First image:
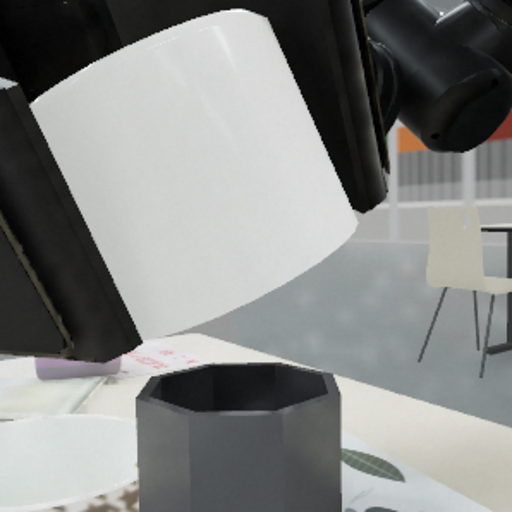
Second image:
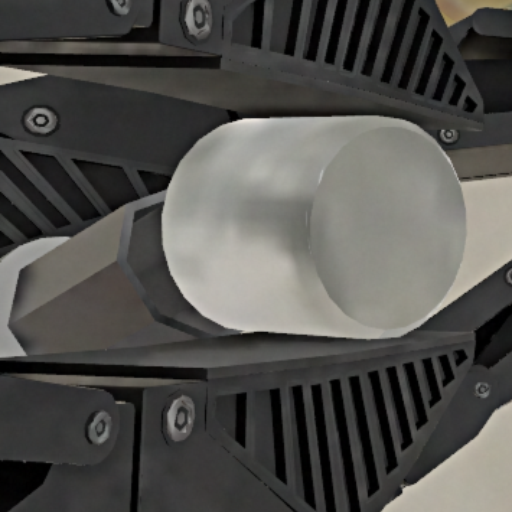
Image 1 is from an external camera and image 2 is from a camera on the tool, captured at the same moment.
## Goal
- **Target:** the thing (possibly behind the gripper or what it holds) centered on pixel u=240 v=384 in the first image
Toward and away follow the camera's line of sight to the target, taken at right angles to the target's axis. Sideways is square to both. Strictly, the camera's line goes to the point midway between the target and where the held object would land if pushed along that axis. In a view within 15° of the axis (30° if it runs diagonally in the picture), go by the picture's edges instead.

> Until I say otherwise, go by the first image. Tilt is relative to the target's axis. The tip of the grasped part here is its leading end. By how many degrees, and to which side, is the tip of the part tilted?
25.0° to the right
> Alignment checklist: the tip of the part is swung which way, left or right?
right
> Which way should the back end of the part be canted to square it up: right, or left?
It should be canted right.
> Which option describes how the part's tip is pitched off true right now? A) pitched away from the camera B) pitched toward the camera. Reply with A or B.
A
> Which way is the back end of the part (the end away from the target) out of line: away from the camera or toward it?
Toward it
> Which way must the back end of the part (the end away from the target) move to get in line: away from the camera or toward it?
Away from the camera
